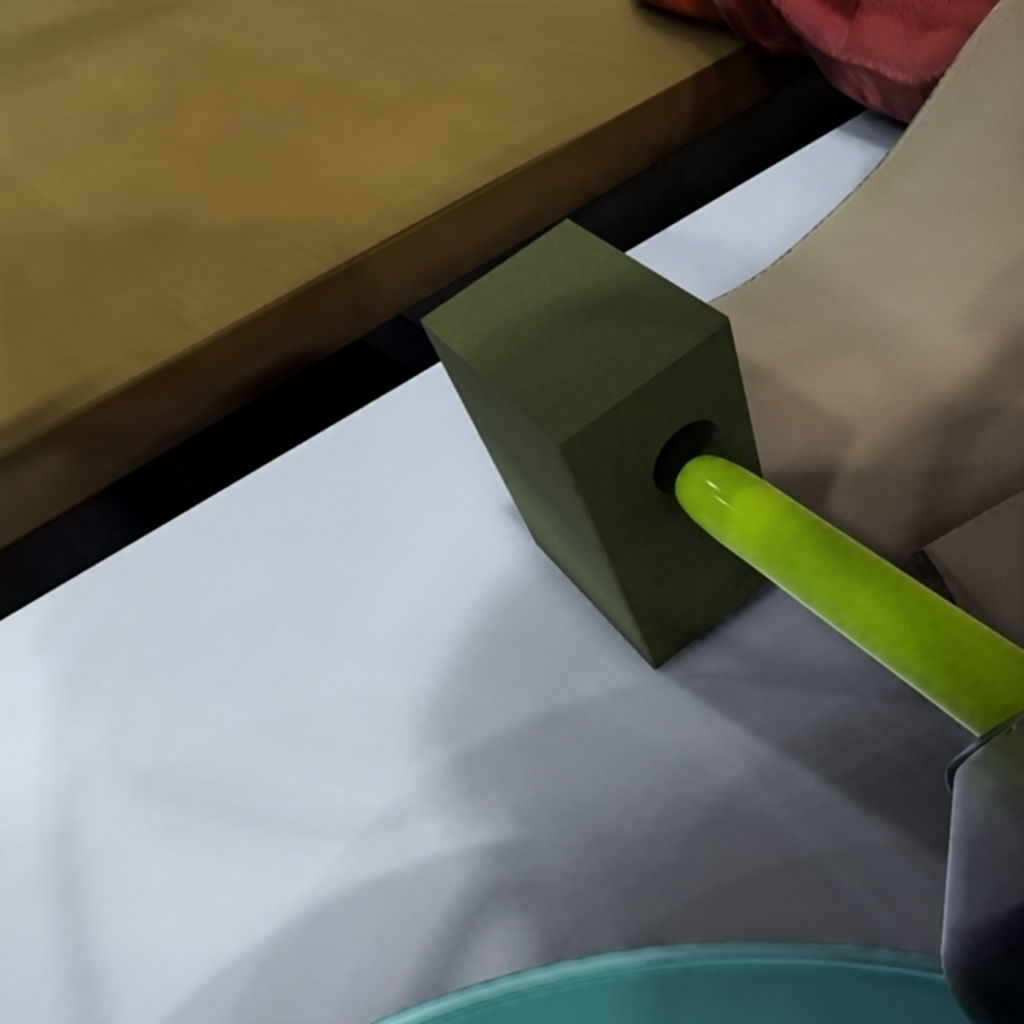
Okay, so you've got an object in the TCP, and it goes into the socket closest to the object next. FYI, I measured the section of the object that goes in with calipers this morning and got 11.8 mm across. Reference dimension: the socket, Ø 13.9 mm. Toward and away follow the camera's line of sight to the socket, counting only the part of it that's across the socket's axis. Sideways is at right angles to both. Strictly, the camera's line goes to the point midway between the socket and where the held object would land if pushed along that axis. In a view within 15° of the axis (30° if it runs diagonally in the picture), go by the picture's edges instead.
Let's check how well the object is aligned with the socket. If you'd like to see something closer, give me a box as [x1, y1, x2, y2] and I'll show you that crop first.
[550, 340, 850, 640]
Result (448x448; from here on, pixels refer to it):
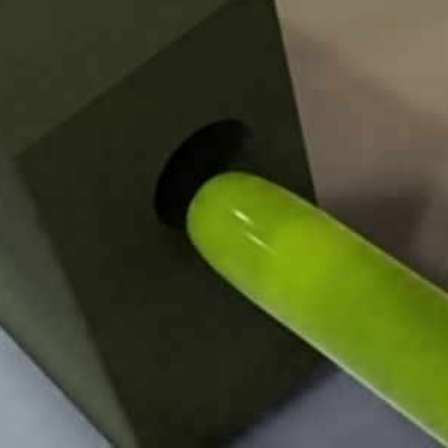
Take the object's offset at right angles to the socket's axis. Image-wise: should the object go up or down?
Up
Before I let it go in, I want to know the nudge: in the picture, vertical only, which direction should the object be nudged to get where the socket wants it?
Up
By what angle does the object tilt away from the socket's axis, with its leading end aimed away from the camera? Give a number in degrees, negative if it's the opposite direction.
-2
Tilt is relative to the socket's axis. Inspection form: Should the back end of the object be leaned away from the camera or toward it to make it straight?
The back end should be leaned 2° toward the camera.
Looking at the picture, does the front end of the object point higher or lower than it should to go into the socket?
lower
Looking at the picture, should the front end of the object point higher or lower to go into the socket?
higher
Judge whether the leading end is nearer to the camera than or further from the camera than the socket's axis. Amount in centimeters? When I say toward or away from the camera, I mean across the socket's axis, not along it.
Further, 0.22 cm
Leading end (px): (211, 203)
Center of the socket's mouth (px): (205, 176)
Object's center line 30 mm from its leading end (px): (424, 351)
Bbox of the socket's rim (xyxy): [154, 119, 255, 229]
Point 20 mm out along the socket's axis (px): (331, 276)
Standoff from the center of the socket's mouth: 0.13 cm
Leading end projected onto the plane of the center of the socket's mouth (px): (203, 197)
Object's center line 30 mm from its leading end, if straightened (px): (408, 363)
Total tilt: 4°
